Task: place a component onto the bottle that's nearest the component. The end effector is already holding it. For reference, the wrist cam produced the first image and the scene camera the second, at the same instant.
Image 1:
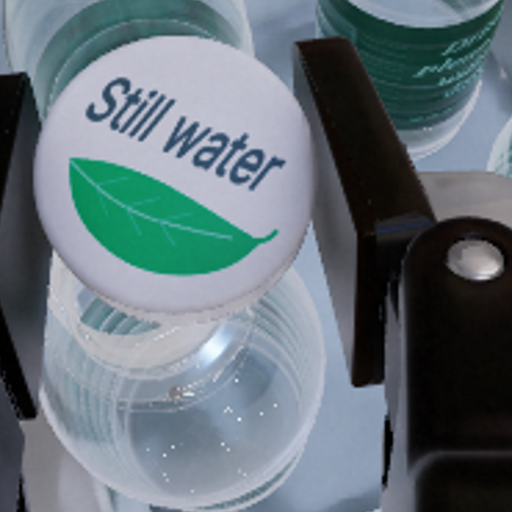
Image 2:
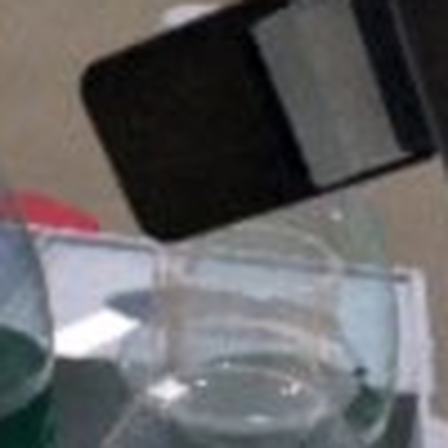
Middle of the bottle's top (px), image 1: (126, 257)
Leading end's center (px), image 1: (180, 195)
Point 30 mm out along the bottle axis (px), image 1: (79, 167)
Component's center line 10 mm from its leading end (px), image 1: (176, 178)
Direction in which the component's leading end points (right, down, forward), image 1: [0.13, 0.22, 0.97]
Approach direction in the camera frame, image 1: [0.18, 0.40, 0.90]
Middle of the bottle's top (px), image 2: (249, 255)
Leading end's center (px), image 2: (252, 158)
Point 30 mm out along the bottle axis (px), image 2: (266, 20)
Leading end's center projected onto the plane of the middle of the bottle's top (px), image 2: (247, 228)
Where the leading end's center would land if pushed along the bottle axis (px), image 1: (188, 223)

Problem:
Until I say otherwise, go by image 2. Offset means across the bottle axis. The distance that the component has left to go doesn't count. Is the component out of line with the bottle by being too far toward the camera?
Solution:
No

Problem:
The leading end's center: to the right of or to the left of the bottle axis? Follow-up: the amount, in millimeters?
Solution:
Left, 1 mm

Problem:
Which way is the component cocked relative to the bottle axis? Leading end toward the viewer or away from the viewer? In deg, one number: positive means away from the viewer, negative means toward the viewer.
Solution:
2

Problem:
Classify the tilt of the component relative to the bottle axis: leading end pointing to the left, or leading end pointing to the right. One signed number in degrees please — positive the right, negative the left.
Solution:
-11

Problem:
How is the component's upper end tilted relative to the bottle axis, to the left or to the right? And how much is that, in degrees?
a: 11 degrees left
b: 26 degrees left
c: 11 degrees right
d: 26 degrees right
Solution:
c
